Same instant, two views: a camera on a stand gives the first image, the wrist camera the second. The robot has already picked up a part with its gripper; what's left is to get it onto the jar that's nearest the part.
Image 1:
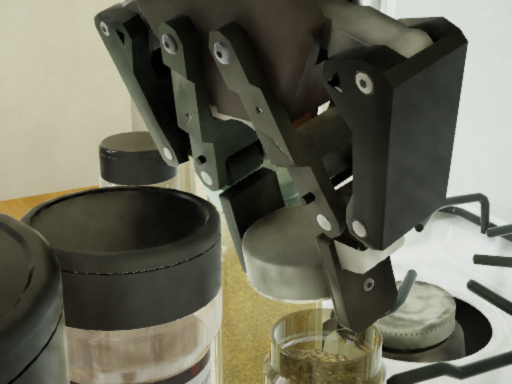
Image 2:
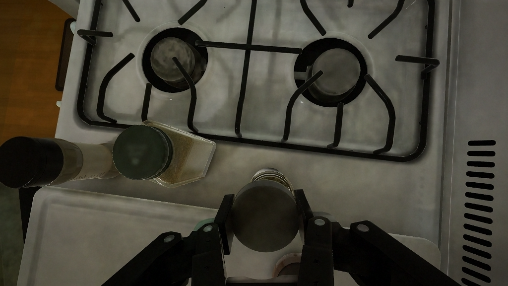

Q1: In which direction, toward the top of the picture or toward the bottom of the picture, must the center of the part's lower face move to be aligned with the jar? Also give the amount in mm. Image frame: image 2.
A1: 3.3 mm up
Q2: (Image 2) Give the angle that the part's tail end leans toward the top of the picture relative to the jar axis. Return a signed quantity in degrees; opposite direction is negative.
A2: -11
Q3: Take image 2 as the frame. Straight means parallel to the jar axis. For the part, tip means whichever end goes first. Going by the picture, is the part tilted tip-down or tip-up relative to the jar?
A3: tip-up
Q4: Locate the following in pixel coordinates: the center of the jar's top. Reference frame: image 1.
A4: (325, 334)
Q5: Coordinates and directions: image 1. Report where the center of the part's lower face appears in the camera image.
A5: (312, 266)
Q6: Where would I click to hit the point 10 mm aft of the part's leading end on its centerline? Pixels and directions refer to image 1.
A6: (308, 240)
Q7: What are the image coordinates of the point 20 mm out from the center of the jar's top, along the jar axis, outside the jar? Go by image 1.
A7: (327, 282)
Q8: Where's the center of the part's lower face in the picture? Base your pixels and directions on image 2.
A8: (264, 210)
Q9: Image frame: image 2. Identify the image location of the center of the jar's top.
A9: (270, 198)
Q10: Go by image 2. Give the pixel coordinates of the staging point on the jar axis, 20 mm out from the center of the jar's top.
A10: (270, 204)
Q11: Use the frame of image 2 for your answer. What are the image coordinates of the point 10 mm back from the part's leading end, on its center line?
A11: (264, 217)
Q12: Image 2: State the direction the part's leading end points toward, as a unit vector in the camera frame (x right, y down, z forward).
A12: [0.07, -0.11, 0.99]
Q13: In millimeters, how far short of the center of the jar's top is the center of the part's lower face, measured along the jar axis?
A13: 25.2 mm
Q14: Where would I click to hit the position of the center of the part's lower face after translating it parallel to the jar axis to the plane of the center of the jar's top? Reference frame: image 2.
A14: (265, 202)
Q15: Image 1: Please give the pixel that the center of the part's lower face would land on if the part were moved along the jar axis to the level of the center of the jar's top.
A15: (311, 331)
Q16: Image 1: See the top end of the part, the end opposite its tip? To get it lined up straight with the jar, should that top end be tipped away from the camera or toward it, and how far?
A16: Away from the camera, 7 degrees.
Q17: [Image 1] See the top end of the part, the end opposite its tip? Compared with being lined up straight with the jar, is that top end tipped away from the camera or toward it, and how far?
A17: Toward the camera, 7 degrees.
